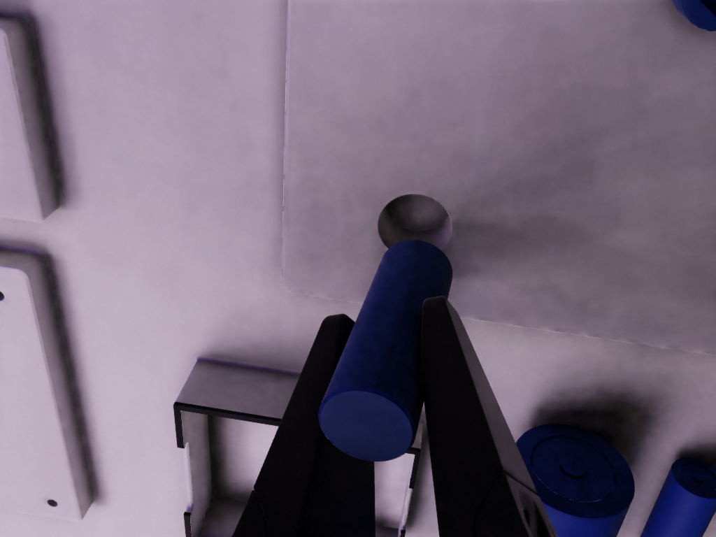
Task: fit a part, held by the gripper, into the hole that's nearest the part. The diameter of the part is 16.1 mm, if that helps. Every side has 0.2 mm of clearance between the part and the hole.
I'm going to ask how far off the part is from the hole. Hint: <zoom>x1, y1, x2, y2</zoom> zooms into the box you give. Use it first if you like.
<zoom>250, 200, 580, 530</zoom>
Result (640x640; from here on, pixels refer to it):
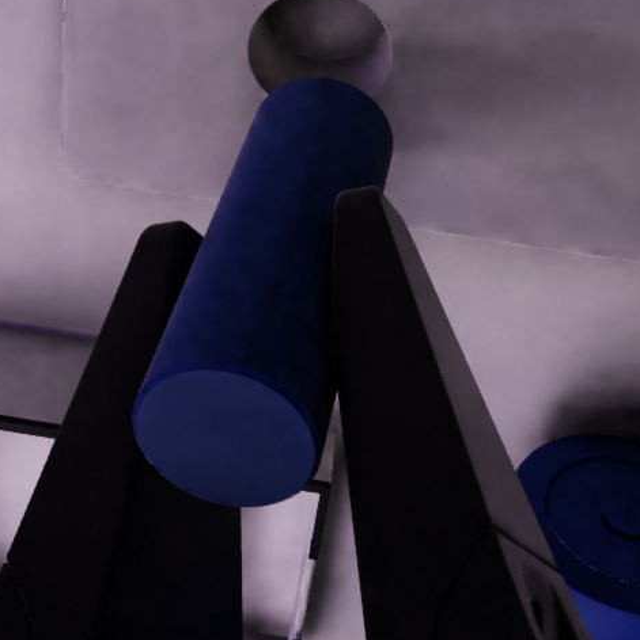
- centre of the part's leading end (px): (322, 137)
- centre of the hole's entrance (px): (319, 53)
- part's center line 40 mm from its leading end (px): (247, 368)
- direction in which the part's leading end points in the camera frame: [0.24, -0.51, 0.83]

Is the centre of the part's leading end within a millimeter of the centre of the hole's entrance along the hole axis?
no
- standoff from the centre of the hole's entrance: 10.6 mm
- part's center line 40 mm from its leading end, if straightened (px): (292, 378)
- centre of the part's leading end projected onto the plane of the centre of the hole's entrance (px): (328, 90)

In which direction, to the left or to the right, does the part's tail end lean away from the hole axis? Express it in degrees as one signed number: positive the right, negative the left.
-6

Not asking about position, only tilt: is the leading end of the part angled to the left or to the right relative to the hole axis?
right

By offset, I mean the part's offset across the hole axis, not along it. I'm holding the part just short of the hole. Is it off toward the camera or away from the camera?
It's off away from the camera.

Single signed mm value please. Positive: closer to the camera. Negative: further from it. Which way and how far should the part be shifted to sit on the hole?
4.9

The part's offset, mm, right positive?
1.7 mm
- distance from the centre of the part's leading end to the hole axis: 5.1 mm
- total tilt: 6°
